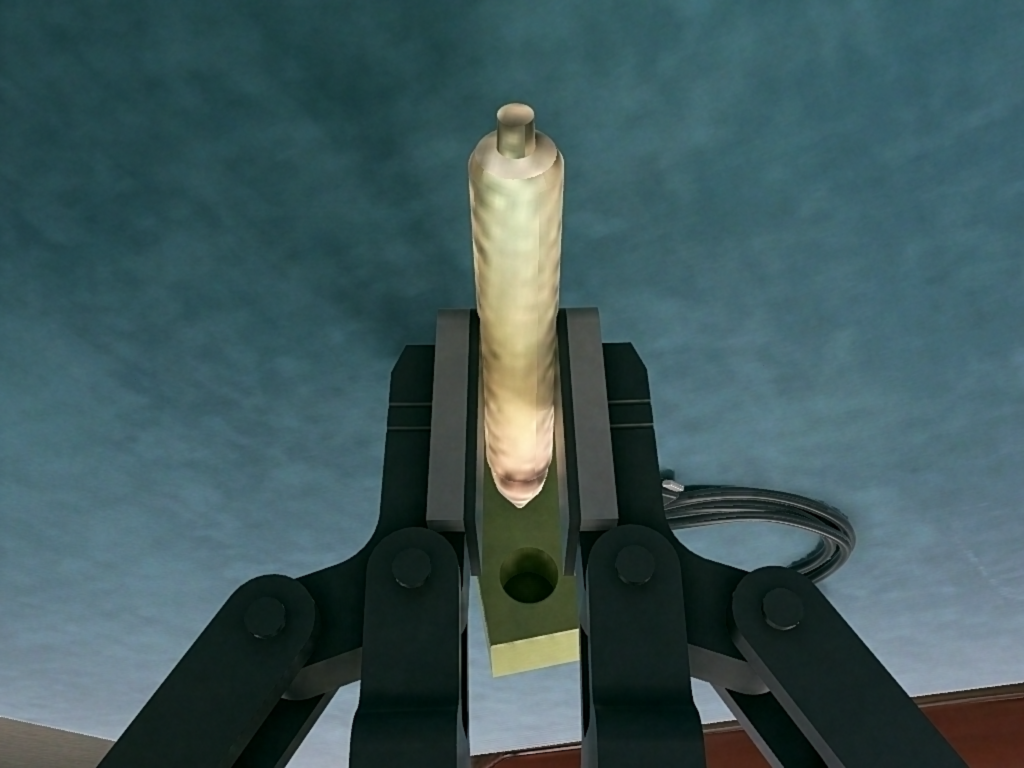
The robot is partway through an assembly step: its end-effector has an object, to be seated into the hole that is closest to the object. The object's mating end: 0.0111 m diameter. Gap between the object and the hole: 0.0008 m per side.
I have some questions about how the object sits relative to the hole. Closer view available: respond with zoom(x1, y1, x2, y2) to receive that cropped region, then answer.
zoom(350, 320, 680, 650)
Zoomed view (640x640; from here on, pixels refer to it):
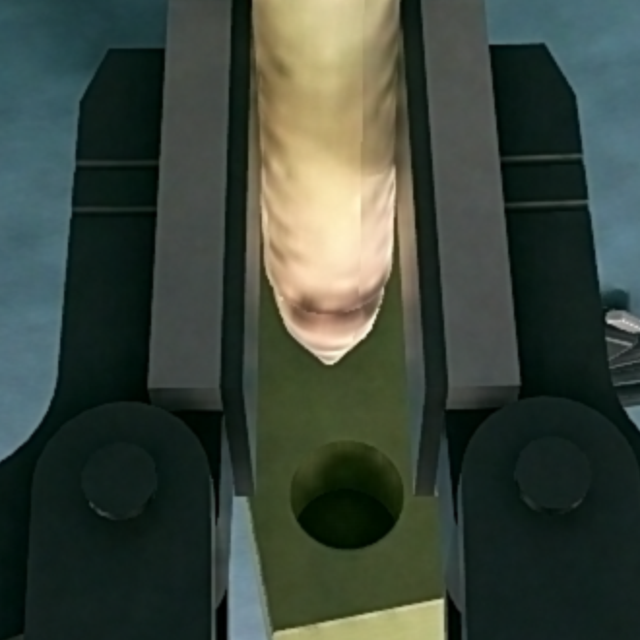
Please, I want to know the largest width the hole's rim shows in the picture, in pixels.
114
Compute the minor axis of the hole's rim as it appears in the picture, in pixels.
108
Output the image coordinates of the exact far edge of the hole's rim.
(347, 440)
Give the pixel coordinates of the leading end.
(329, 357)
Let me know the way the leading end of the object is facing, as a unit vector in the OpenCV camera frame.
[0.01, 0.60, 0.80]
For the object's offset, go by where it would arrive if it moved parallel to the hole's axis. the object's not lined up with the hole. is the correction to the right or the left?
to the right
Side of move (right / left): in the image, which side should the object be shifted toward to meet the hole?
Right
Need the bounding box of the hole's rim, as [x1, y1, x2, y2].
[289, 440, 403, 549]
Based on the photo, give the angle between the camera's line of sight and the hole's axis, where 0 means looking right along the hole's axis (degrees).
21
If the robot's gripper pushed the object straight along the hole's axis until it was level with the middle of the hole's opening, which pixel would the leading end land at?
(329, 408)
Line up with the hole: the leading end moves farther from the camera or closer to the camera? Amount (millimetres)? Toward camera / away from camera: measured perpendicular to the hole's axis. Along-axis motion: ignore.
10.1 mm closer
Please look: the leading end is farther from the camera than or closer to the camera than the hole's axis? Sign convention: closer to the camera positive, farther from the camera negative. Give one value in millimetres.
-10.1
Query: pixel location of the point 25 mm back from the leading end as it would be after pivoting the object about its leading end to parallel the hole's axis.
(330, 246)
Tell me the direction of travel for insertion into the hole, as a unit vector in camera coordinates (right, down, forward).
[0.00, 0.53, 0.85]
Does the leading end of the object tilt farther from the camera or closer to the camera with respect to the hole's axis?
Closer
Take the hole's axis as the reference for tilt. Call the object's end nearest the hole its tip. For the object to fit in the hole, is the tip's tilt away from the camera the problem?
No
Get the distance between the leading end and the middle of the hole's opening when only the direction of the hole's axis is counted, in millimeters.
13.7
